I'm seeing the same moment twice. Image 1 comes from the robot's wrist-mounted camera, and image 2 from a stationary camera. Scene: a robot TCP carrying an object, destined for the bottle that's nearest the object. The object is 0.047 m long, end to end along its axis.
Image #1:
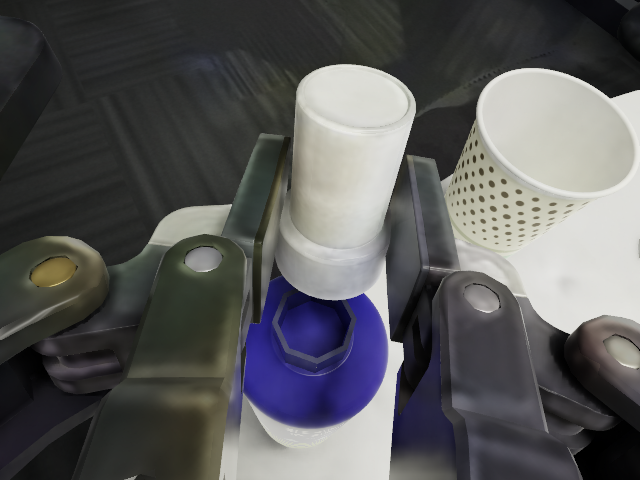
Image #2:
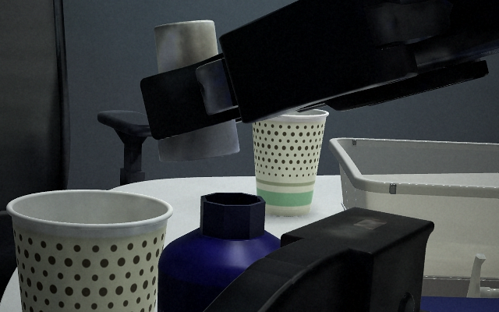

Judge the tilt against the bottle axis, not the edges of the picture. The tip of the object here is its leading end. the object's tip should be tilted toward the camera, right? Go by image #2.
no
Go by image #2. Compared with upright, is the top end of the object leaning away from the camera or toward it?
away
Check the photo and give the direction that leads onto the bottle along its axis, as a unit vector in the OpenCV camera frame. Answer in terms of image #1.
[-0.07, 0.49, 0.87]
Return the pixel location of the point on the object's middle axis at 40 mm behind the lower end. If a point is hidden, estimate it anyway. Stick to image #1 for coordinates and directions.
(352, 127)
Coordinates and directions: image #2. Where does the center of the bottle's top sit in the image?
(232, 198)
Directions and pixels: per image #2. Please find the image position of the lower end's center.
(199, 156)
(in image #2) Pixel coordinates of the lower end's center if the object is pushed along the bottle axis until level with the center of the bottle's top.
(198, 193)
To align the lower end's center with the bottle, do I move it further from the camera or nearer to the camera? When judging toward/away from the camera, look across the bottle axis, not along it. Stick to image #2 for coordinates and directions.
nearer
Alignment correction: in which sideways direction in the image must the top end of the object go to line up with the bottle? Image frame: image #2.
Right
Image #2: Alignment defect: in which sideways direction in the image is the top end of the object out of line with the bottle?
Left
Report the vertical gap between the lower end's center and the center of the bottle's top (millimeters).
13.5 mm
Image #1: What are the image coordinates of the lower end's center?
(329, 253)
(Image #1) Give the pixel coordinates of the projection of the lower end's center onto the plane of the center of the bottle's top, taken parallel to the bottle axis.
(325, 274)
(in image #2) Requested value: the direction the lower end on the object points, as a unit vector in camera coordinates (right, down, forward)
[0.12, 0.99, 0.10]
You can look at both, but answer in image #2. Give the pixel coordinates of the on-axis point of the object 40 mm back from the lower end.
(186, 43)
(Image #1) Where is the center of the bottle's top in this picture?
(314, 320)
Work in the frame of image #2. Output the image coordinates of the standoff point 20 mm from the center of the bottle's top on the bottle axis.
(234, 142)
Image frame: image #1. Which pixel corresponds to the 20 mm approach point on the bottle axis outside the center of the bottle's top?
(319, 293)
